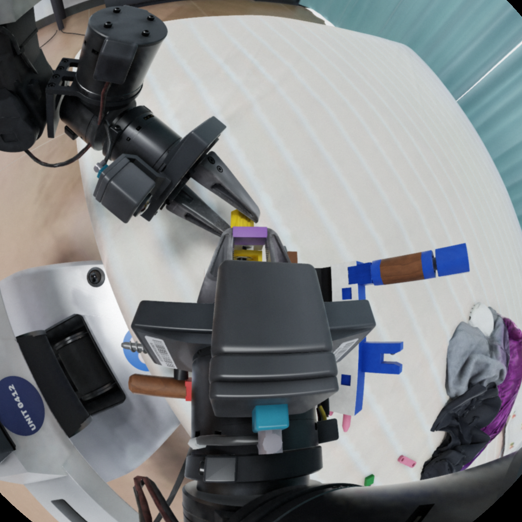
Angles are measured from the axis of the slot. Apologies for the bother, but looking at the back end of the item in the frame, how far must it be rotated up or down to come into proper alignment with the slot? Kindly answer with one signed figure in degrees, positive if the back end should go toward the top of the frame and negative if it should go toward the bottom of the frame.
-3°
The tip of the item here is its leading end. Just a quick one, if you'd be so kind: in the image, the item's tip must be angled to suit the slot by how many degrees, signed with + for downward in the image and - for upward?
-3°
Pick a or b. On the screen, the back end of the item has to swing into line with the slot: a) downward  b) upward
a
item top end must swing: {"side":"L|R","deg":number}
{"side":"R","deg":9}
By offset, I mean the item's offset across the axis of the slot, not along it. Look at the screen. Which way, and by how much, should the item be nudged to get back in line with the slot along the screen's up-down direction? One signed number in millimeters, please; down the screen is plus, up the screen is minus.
+6.6 mm
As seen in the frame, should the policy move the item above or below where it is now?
Below
